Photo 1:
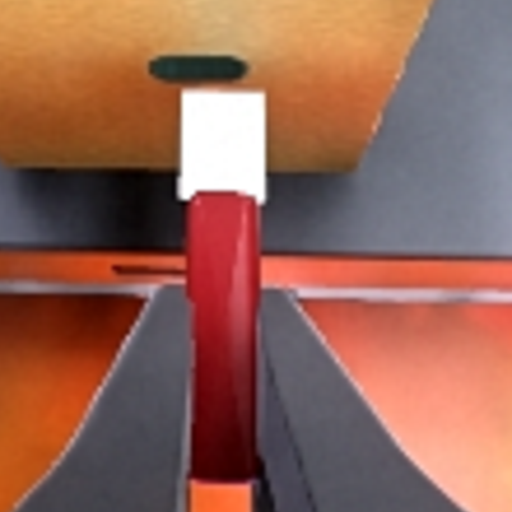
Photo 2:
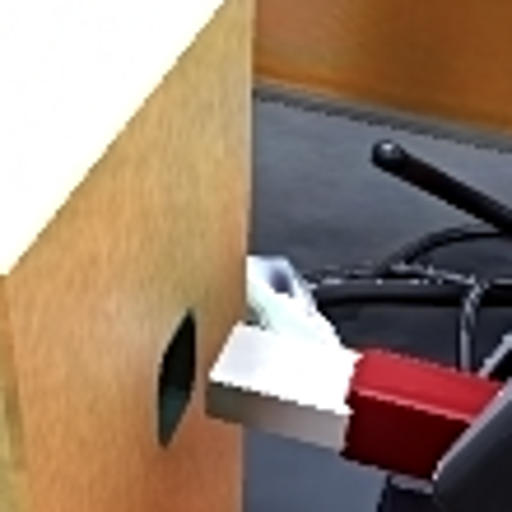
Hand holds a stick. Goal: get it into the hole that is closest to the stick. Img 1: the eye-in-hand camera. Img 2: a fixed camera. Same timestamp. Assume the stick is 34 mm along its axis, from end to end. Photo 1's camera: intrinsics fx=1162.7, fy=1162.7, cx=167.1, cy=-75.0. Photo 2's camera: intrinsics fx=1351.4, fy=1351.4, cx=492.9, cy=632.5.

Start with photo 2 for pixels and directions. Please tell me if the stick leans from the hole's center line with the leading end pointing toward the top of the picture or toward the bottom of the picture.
Up
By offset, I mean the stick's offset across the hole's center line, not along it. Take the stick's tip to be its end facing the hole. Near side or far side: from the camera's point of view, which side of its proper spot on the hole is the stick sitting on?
Far side
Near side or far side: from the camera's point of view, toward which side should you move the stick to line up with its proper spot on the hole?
Near side
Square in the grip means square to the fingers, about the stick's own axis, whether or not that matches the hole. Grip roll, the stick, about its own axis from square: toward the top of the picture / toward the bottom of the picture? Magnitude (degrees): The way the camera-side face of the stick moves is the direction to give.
1° down
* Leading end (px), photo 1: [222, 94]
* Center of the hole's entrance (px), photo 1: [198, 69]
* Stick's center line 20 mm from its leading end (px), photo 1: [222, 311]
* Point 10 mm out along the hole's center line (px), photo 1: [197, 170]
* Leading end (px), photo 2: [220, 368]
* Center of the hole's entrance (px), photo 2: [177, 377]
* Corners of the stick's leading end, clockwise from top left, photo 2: [236, 320], [232, 360], [203, 417], [206, 376]
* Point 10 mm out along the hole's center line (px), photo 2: [311, 405]
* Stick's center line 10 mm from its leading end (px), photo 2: [351, 402]
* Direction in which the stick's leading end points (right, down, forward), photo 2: [-0.97, -0.24, -0.05]
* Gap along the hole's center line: 2 mm
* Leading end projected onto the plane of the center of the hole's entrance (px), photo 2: [187, 361]
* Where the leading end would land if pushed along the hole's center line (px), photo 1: [222, 70]
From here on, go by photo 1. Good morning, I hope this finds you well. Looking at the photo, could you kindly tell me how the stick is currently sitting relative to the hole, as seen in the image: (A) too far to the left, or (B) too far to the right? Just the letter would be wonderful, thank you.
B
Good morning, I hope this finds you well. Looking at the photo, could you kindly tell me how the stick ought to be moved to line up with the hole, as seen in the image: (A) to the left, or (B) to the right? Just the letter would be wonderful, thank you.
A
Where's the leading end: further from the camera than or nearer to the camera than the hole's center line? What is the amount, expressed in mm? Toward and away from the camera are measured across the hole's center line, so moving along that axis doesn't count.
0 mm
